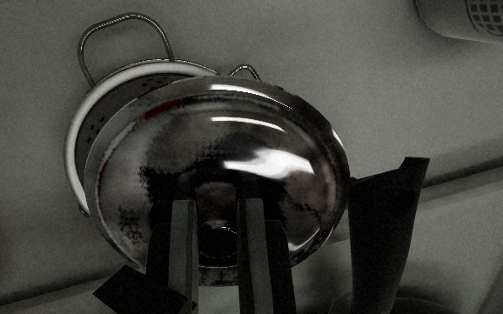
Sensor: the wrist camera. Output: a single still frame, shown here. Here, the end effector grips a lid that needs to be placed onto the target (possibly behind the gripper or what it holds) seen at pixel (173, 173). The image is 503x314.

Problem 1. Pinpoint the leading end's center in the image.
(217, 208)
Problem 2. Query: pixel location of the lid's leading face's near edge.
(201, 75)
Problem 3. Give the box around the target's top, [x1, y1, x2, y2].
[63, 63, 271, 249]
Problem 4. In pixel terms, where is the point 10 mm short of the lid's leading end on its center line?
(217, 226)
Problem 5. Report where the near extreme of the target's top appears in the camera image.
(150, 61)
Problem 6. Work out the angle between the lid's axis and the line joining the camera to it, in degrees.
40
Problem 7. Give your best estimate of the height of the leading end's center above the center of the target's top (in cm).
4.06
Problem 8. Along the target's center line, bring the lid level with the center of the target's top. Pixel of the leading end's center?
(204, 161)
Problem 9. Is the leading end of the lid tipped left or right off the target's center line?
right
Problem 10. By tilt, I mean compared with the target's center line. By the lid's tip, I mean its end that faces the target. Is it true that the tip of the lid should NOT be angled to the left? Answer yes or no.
no
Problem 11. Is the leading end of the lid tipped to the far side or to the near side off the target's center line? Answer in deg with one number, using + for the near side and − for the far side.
5
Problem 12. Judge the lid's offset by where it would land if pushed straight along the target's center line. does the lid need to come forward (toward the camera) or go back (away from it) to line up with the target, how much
back, 3.4 mm
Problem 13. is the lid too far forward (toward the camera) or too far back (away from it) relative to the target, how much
too far forward, 3.4 mm
